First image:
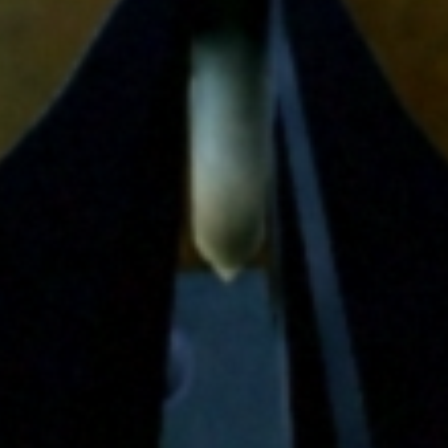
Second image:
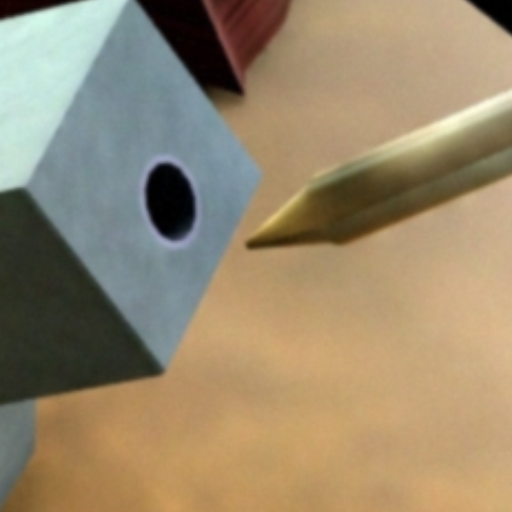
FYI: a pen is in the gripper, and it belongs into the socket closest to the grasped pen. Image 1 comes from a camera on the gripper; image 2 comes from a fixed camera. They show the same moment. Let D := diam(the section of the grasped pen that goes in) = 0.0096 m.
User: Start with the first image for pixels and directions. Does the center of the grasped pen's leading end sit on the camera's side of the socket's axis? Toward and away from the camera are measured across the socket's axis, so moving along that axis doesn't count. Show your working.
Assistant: The first image: leading end at (228, 277), socket at (151, 361)
The second image: leading end at (248, 245), socket at (170, 201)
Let g be the gap along the axis, d the offset away from the first image's camera, and s the offset to the right in the first image
s ≈ 7.9 mm
In the first image it looks 11.3 mm out along the axis: 0.46 g + 0.89 d - 0.04 s = 11.3
In the second image it looks 8.3 mm out along the axis: 0.79 g + 0.17 d - 0.59 s = 8.3
Solving: g = 15.3 mm, d = 5.1 mm
Final answer: No
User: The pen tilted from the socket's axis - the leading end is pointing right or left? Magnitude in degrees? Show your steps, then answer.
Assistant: Leading end at (228, 277)
50 mm back along its center line: (230, 64)
If it were straight, that would be at (291, 25)
The difference has a component of 50.9 px left
At about 8.58 px/mm, that's 50.9 / 8.58 = 5.9 mm
Its back end leans asin(5.9 / 50) = 7° that way, so its leading end points right
Final answer: Right, 7 degrees
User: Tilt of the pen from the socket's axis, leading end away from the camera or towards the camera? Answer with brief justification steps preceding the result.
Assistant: If it were straight, the pen would be seen about 31° from end-on
It's seen about 23° from end-on
Its back end leans 31 - 23 = 8° towards the camera, so its leading end points away from the camera
Final answer: Away
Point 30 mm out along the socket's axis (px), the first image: (179, 230)
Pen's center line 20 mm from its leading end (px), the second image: (375, 191)
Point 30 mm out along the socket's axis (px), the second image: (358, 162)
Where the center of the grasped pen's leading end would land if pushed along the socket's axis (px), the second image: (153, 264)
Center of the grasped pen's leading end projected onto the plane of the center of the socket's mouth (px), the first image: (212, 340)
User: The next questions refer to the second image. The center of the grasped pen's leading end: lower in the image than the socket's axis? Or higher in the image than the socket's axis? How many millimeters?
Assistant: Lower, 7.3 mm
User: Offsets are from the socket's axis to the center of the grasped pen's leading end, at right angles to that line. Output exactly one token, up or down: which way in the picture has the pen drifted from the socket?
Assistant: down
